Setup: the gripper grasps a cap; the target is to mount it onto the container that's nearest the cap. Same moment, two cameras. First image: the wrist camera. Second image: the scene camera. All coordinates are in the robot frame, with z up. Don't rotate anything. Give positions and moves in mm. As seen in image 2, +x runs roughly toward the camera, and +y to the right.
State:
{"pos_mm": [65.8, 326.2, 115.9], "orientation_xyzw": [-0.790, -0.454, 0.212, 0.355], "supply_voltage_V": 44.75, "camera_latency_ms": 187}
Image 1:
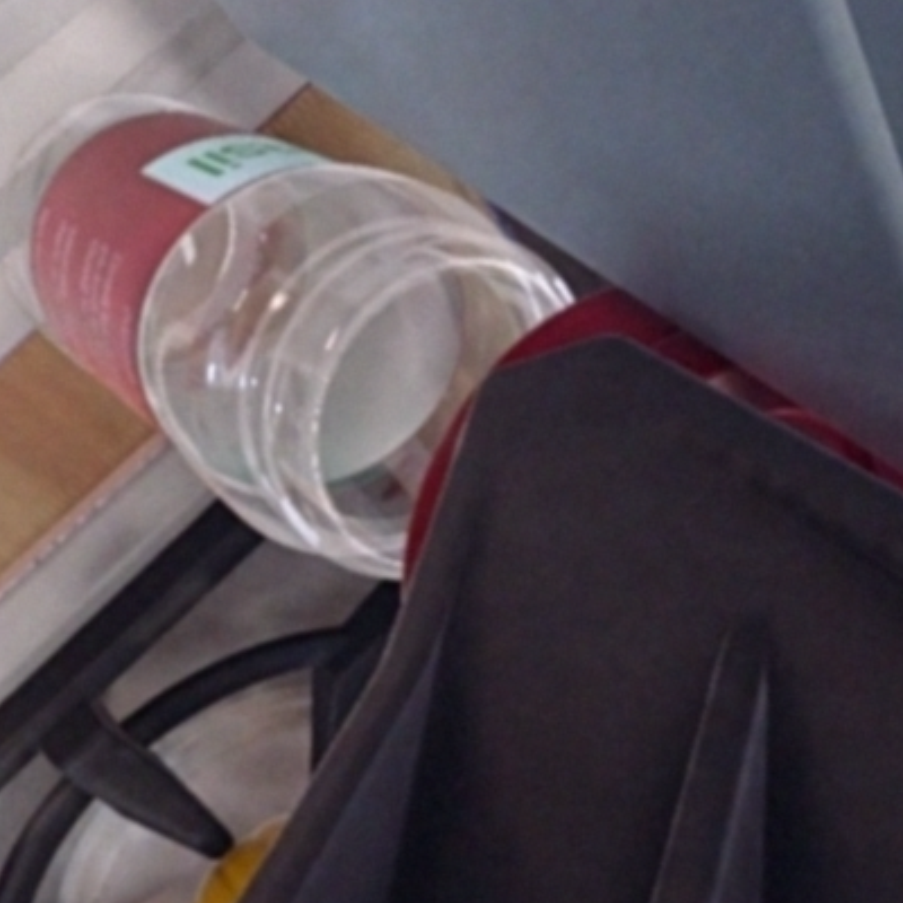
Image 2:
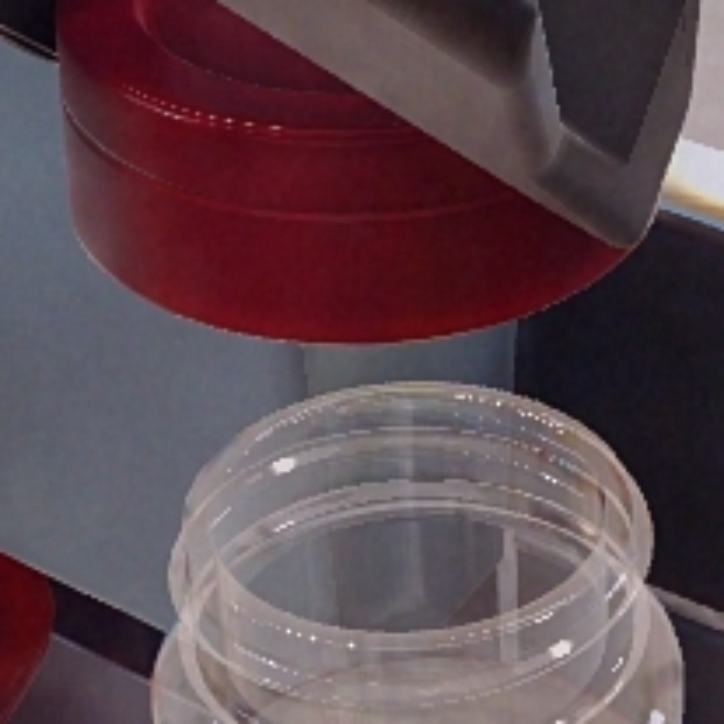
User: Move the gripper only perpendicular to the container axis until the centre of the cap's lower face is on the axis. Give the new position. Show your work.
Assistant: Now at [65.8, 326.2, 115.9]
Move by [-0.2, 1.8, 0.0]
x: 65.8 - 0.2 = 65.6
y: 326.2 + 1.8 = 328.0
z: 115.9 + 0.0 = 115.9
Answer: [65.6, 328.0, 115.9]

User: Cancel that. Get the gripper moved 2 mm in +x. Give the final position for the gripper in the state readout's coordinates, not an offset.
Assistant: [67.8, 326.2, 115.9]
